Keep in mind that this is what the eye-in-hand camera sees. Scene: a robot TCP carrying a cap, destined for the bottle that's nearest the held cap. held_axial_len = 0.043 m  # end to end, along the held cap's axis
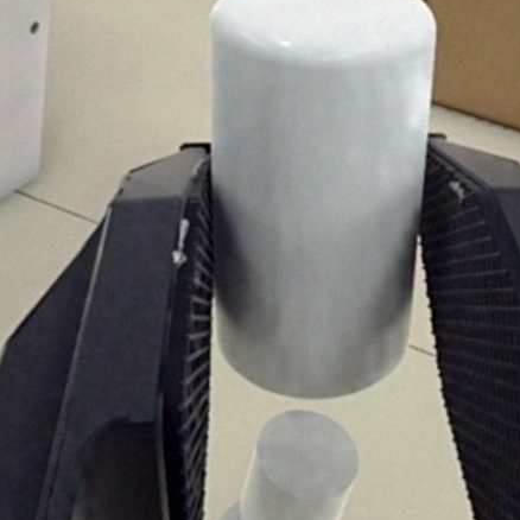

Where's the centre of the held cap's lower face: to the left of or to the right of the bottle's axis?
Left
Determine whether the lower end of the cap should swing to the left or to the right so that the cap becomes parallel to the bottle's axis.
Left
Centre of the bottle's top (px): (309, 448)
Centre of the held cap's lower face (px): (312, 327)
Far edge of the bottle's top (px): (321, 409)
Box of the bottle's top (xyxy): [257, 405, 360, 496]
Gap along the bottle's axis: 21.6 mm
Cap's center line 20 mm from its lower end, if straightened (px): (351, 199)
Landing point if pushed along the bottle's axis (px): (278, 441)
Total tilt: 11 degrees
